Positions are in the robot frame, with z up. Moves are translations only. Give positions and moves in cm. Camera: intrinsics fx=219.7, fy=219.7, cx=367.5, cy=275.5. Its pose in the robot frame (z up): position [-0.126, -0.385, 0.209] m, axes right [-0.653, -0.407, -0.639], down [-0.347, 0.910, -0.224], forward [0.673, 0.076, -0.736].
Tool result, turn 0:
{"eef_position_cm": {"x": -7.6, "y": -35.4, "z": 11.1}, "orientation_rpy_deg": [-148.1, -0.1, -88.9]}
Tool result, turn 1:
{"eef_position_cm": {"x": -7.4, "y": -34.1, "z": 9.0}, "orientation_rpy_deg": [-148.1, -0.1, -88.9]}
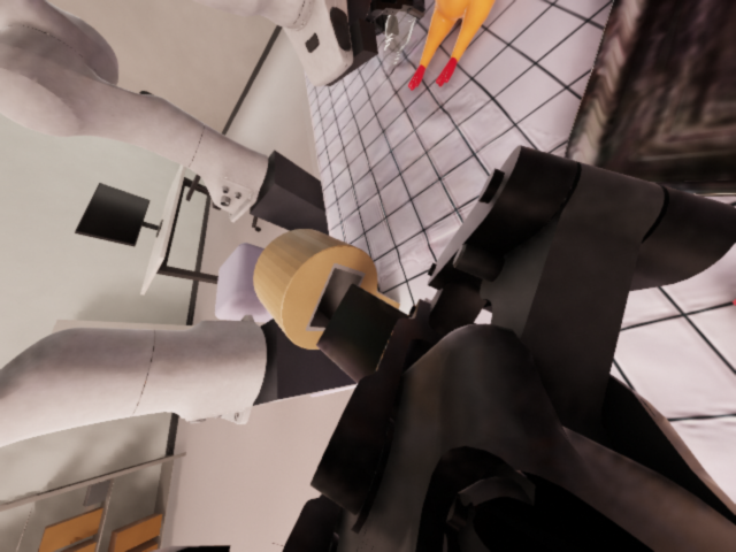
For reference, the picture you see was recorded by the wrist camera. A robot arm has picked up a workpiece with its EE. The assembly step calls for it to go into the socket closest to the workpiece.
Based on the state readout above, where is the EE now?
{"x": -7.4, "y": -34.1, "z": 9.0}
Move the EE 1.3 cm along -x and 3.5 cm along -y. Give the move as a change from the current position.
{"x": -1.3, "y": -3.5, "z": 0.0}
